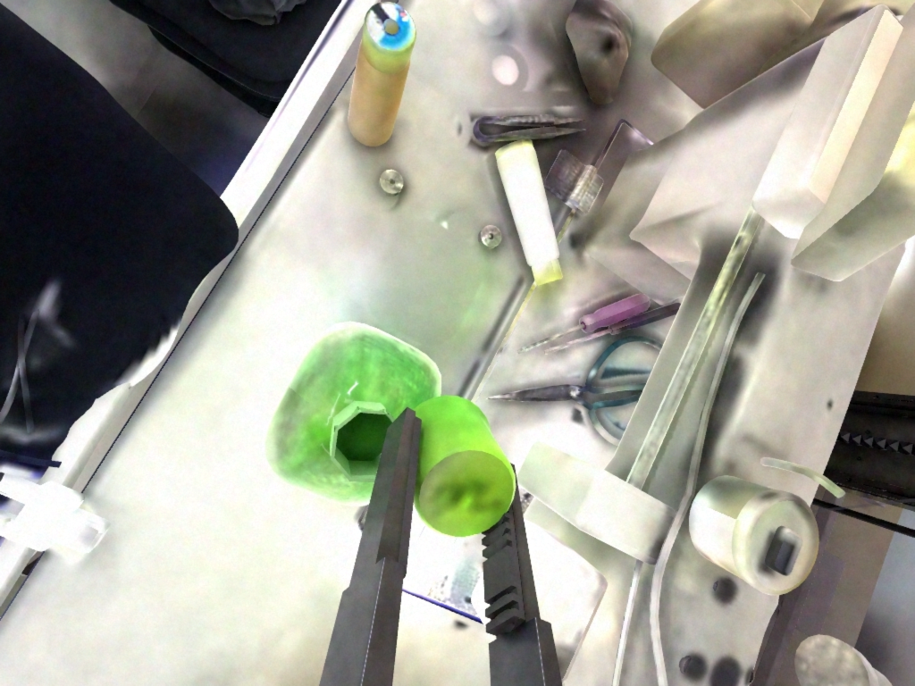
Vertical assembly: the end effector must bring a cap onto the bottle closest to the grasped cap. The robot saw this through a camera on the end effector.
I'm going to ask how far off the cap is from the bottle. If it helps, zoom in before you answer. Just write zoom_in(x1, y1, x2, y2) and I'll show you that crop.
zoom_in(270, 250, 560, 540)
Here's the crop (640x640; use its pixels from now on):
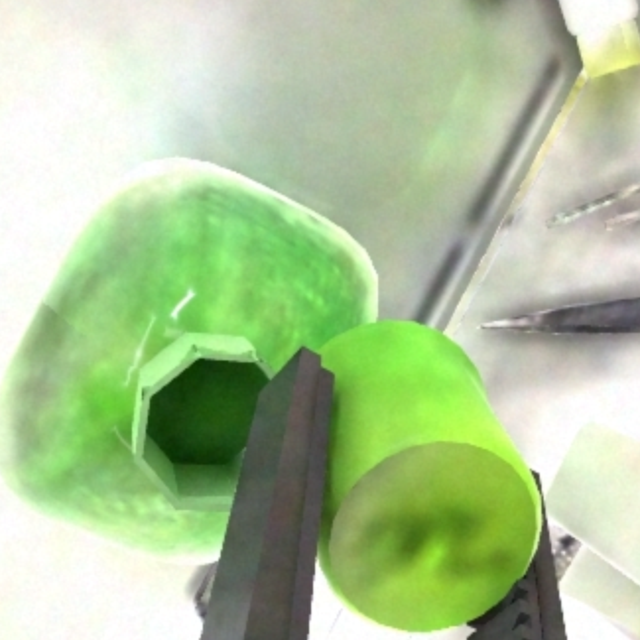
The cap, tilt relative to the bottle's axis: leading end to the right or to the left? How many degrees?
right, 2 degrees
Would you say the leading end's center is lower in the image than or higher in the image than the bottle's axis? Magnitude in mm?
higher, 4.0 mm
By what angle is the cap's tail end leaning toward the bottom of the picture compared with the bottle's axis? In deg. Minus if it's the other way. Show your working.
Leading end at [384, 419]
30 mm back along its center line: [427, 511]
If it were straight, that would be at [438, 462]
The difference has a component of 50.0 px toward the bottom of the picture
At about 6.95 px/mm, that's 50.0 / 6.95 = 7.2 mm
Its tail end leans asin(7.2 / 30) = 14° that way, so its leading end points toward the top of the picture
=> 14
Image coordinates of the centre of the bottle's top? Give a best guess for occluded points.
[220, 431]
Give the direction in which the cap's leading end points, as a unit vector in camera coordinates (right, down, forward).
[-0.24, -0.24, 0.94]
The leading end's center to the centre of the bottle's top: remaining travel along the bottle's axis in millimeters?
Hard to tell from nearly end-on: roughly 1 to 20 mm. A look from the side would settle it.
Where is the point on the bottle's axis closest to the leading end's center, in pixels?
[229, 453]
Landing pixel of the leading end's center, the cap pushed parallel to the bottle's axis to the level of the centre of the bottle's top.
[362, 401]
